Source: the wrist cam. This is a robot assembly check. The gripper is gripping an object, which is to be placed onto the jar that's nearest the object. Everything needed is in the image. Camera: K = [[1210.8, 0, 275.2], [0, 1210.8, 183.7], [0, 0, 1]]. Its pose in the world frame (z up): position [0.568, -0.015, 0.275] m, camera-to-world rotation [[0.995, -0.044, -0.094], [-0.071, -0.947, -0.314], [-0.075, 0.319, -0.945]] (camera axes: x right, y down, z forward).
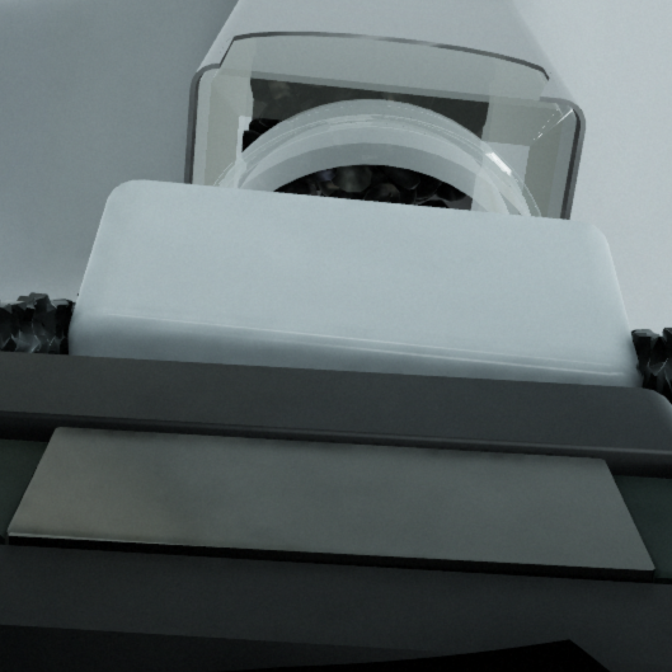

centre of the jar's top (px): (367, 322)
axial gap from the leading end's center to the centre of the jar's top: 12.1 mm
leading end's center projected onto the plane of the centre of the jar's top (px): (337, 341)
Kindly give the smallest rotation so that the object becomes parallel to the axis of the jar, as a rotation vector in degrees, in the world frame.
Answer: [-17, 1, 0]
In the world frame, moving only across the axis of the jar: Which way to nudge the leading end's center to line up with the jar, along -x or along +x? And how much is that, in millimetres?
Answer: +x, 4.2 mm
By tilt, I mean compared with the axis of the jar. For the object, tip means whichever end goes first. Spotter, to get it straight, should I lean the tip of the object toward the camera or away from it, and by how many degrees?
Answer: Away from the camera, 17°
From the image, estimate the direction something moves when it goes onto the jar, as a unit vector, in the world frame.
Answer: [0.00, 0.00, -1.00]
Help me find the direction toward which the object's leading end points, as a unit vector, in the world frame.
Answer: [0.01, 0.29, -0.96]
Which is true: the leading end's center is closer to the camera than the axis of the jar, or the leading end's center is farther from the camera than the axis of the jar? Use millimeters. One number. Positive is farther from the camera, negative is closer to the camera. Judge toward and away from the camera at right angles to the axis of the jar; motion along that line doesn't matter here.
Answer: 3.1
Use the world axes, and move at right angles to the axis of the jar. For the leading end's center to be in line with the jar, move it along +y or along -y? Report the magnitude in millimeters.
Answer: +y, 2.8 mm
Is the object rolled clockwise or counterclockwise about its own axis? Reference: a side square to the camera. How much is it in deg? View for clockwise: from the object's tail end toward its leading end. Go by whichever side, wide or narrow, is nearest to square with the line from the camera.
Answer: clockwise, 4 deg
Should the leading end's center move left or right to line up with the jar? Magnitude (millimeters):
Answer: right, 4.0 mm
